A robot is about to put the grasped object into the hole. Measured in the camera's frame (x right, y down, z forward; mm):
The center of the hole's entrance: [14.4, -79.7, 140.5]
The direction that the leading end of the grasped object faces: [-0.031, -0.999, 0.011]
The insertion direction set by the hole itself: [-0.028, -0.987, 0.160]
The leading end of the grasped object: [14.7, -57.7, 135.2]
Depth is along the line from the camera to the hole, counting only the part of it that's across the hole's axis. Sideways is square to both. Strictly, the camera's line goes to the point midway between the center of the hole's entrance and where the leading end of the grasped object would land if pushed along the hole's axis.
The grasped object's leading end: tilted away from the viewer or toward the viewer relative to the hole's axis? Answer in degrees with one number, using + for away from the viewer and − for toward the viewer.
-8.6
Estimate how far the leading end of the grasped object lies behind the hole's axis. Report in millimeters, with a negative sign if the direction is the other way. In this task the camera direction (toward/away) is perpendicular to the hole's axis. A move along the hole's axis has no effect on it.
-1.7
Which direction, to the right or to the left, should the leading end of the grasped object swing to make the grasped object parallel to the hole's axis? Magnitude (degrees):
1.0 degrees left
